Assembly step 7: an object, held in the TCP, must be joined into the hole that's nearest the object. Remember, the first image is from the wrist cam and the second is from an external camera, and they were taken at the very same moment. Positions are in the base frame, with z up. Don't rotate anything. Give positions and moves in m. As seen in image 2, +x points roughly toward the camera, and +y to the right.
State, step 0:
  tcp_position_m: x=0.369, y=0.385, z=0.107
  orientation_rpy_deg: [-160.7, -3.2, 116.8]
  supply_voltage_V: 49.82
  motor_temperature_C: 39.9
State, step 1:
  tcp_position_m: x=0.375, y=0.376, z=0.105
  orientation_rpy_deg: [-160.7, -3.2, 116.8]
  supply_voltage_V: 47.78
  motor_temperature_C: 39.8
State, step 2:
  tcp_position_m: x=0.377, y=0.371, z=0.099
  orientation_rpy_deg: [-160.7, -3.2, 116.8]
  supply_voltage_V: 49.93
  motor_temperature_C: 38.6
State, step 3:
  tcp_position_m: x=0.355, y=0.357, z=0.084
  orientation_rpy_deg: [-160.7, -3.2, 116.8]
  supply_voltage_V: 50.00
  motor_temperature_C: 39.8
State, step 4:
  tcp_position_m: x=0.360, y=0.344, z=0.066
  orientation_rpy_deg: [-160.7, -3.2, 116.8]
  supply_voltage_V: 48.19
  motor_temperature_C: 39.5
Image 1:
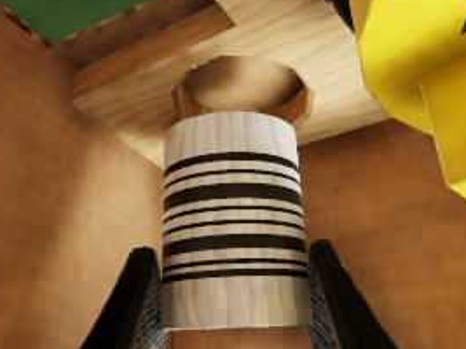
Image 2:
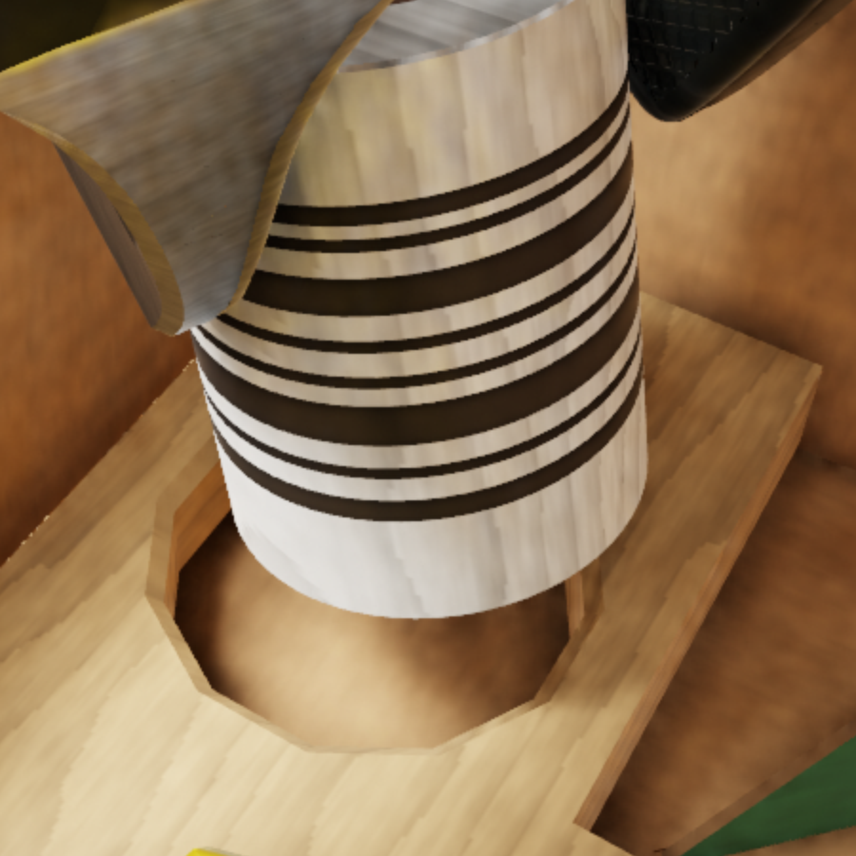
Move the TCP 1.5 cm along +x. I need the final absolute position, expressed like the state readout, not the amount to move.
x=0.375, y=0.344, z=0.066

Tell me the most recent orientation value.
[-160.7, -3.2, 116.8]

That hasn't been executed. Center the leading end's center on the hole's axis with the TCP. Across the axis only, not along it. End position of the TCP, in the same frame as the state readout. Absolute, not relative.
x=0.358, y=0.340, z=0.066
